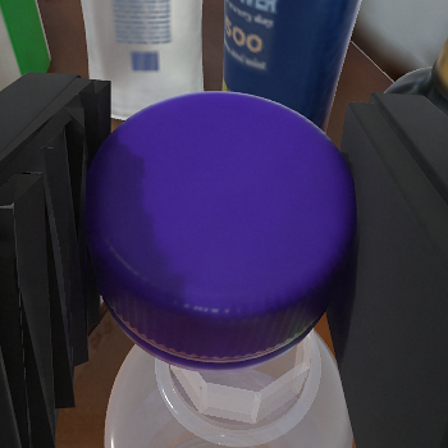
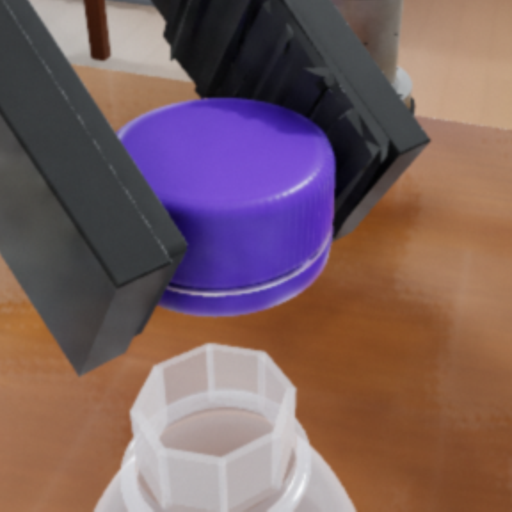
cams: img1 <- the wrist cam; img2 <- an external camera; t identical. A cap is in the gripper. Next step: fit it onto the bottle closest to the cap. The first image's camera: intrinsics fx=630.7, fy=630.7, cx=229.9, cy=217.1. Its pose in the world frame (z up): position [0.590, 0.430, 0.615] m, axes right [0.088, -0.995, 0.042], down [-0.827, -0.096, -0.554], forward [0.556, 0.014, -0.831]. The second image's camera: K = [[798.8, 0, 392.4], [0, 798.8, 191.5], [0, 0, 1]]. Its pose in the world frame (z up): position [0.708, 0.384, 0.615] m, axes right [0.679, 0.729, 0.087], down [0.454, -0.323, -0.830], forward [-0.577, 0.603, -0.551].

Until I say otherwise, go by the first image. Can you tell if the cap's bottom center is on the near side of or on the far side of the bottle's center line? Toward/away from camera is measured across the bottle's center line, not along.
Near side

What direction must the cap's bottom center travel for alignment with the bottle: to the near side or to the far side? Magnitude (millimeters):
Far side, 2.9 mm

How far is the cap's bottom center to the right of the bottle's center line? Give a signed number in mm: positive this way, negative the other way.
-4.6
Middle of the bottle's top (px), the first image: [242, 327]
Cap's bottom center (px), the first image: [216, 261]
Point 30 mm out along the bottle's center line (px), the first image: [256, 228]
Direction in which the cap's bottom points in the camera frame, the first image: [-0.06, 0.55, 0.83]
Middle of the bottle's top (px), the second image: [215, 398]
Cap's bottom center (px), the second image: [225, 244]
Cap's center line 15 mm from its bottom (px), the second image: [220, 154]
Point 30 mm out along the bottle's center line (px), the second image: [207, 243]
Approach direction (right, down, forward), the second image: [-0.09, 0.83, 0.55]
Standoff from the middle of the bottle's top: 25.9 mm
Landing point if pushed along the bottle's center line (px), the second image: [230, 373]
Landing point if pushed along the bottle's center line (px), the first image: [212, 341]
